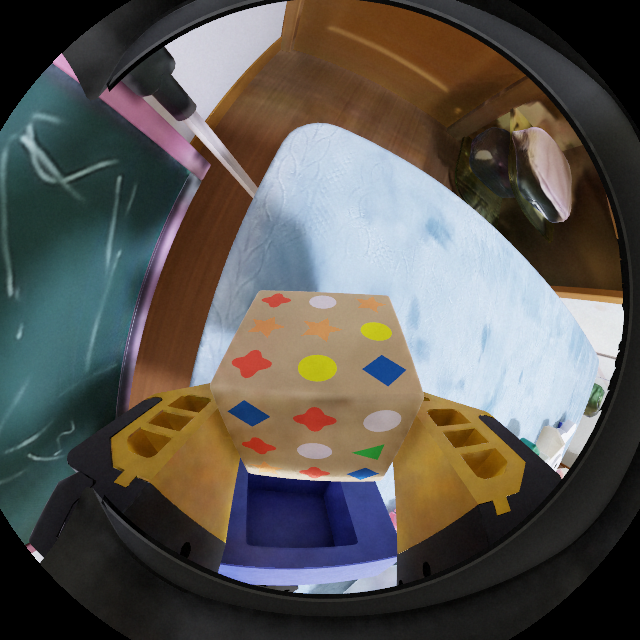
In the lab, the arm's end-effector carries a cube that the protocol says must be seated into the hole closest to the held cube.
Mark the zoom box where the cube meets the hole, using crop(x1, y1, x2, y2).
crop(120, 250, 440, 570)
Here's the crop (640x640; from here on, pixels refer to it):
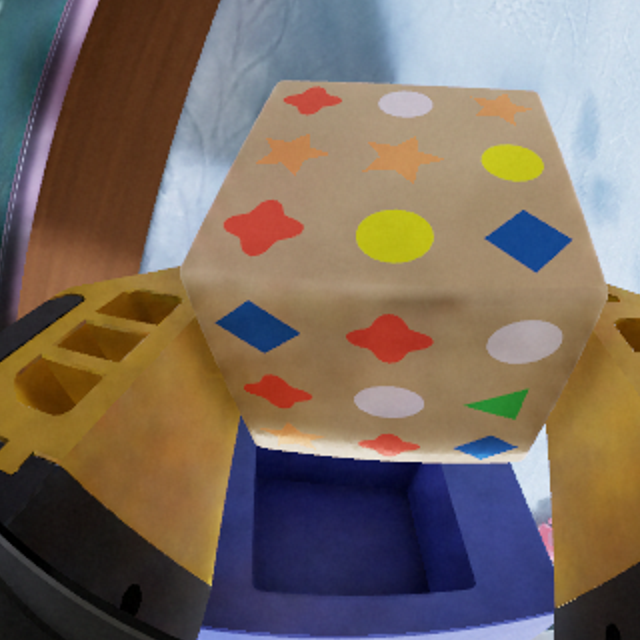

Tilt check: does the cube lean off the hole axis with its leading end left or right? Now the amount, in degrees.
Right, 10°

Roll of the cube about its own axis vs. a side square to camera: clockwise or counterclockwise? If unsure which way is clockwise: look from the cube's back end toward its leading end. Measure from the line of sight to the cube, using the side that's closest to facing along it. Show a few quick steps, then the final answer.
Across its leading end, its midline runs from (279, 344) to (514, 356)
Square to the camera, that would run from (278, 347) to (513, 353)
So it's rolled about 2° clockwise
Final answer: Clockwise

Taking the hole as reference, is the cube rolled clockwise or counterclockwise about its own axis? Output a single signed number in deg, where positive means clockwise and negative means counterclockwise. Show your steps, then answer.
Across its leading end, its midline runs from (279, 344) to (514, 356)
Matched to the hole, that would run from (277, 361) to (510, 340)
So it's rolled about 10° clockwise
Final answer: +10

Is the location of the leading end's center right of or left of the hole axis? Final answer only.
Left

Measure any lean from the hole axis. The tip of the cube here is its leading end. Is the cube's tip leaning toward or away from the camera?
It's leaning away from the camera.

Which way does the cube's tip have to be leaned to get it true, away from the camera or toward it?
Toward

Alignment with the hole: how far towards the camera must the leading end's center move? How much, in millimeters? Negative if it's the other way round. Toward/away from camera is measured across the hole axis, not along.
+5.6

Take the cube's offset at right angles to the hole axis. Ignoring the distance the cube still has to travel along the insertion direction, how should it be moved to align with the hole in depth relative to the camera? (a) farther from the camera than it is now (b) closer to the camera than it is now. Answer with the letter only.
b

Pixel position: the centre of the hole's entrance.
(357, 506)

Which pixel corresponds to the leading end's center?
(396, 354)

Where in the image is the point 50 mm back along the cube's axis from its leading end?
(400, 187)

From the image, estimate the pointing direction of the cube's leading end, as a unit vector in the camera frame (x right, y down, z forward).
[-0.02, 0.84, 0.54]

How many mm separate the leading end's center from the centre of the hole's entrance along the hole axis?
56.8 mm

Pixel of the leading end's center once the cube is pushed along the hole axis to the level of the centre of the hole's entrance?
(344, 485)

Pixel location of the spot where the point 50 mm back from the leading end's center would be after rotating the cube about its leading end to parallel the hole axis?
(465, 159)
